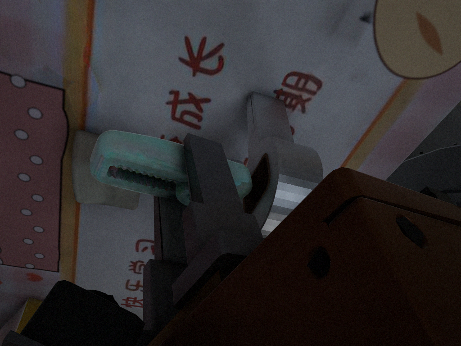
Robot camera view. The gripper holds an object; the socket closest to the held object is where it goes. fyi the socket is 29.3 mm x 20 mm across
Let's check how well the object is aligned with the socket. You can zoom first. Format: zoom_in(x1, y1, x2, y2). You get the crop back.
zoom_in(50, 60, 320, 330)
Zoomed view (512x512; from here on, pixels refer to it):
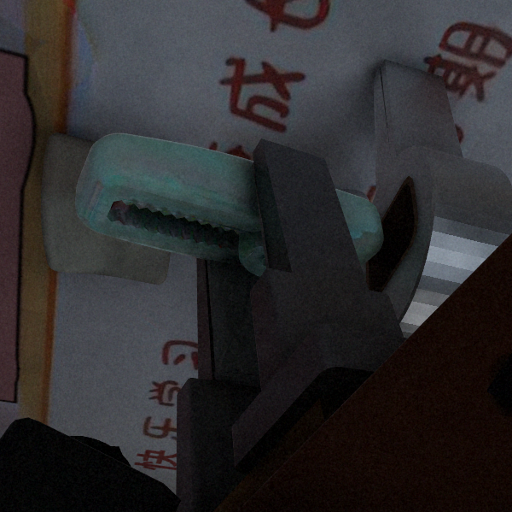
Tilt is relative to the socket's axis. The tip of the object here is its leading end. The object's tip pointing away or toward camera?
away
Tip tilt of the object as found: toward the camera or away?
As found, the tip is tilted 13° away from the camera.
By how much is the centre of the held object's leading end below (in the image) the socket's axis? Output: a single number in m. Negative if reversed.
0.0021
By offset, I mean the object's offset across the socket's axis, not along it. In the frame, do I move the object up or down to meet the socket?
up
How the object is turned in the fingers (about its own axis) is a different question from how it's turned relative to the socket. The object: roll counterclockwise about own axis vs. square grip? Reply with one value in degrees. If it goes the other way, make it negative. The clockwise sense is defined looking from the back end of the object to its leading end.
-11
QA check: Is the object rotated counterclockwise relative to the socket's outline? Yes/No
No
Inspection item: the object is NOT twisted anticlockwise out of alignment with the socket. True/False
True
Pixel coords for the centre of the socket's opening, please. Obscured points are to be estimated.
(389, 241)
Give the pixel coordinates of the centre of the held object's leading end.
(367, 245)
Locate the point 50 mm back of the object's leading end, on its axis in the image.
(175, 198)
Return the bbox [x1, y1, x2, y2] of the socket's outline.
[368, 184, 414, 297]
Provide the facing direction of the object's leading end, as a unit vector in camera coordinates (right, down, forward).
[0.86, 0.22, 0.46]
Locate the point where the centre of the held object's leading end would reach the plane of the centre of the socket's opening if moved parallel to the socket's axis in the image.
(388, 249)
